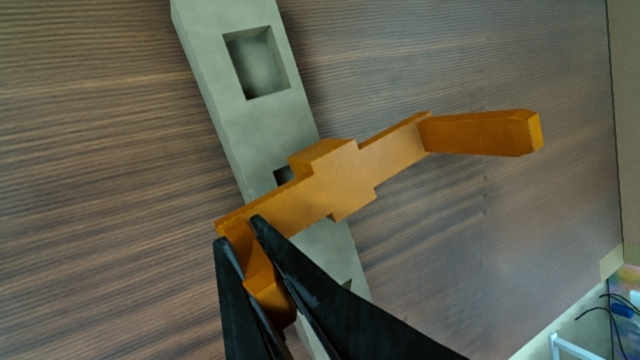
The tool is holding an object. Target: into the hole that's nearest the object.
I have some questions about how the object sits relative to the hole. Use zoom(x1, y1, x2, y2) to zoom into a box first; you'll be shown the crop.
zoom(240, 80, 490, 330)
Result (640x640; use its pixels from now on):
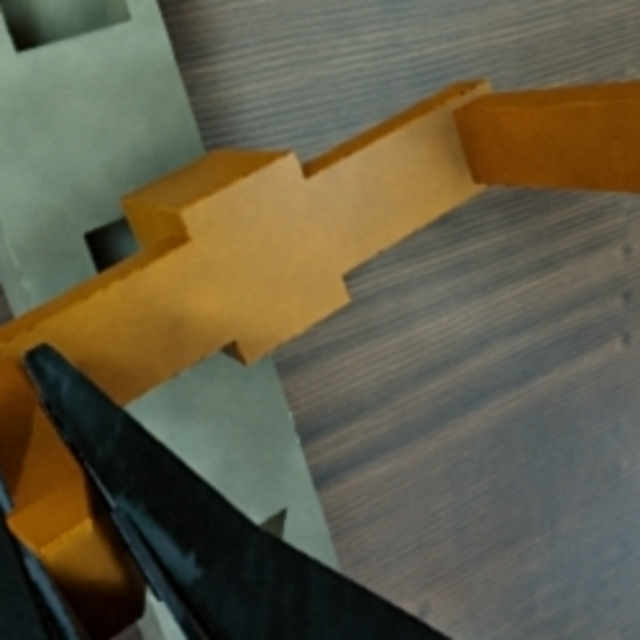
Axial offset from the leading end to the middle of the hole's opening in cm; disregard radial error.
0.19 cm
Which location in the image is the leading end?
[195, 238]
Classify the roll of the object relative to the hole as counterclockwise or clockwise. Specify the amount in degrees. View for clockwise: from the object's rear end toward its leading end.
Counterclockwise, 6°
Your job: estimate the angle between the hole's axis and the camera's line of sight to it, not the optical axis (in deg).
23°
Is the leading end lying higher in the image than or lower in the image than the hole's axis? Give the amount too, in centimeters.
Higher, 0.95 cm
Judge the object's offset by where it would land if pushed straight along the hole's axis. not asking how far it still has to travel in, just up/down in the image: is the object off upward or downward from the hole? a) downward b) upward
b
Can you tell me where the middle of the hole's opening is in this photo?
[162, 281]
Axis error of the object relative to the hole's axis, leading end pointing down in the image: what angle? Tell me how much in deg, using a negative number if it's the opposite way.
-4
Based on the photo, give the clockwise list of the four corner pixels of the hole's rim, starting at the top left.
[82, 233], [189, 191], [234, 325], [134, 373]
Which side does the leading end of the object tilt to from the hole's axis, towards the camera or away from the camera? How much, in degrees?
Away, 1°
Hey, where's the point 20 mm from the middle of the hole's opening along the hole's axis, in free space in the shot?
[206, 293]
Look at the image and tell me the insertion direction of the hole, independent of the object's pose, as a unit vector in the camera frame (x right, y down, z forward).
[-0.43, -0.07, 0.90]
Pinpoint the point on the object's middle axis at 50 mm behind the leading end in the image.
[339, 278]
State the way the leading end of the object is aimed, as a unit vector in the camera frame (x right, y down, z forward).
[-0.40, -0.13, 0.91]
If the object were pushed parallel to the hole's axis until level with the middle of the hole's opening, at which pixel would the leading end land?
[191, 237]
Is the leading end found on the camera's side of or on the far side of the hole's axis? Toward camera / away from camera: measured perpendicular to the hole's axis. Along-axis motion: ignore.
Far side
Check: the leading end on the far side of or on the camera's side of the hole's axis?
Far side
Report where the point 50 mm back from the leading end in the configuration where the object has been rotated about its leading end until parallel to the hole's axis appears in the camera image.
[349, 254]
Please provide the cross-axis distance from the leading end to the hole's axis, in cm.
1.06 cm
